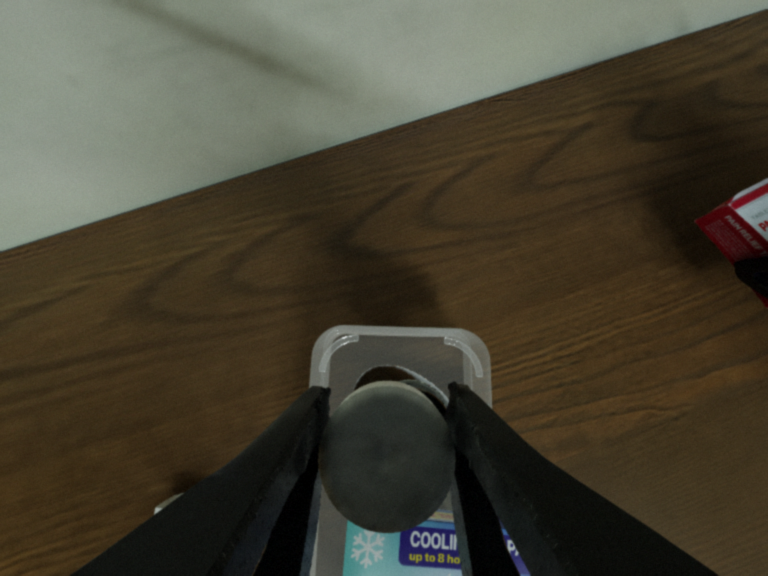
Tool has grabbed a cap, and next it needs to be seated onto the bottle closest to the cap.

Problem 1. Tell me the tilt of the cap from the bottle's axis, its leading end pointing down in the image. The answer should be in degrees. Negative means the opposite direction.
-2

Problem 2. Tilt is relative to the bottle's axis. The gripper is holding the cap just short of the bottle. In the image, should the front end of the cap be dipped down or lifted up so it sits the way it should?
down

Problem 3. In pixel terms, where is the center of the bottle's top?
(412, 430)

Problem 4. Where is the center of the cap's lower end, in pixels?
(387, 441)

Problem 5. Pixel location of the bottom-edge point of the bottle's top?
(413, 474)

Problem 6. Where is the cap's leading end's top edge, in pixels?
(386, 380)

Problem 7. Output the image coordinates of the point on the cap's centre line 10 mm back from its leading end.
(386, 451)

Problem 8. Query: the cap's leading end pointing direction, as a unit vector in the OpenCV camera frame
[0.01, 0.19, 0.98]

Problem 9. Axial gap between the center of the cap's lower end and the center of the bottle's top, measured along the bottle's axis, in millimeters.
Hard to tell when looking along the axis: about 18 to 31 mm. A side view would help.

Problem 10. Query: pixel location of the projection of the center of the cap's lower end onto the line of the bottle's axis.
(418, 443)

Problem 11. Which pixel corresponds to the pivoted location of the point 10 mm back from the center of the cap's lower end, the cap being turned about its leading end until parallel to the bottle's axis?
(386, 450)

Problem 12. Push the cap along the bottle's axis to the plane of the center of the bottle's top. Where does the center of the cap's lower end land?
(387, 429)
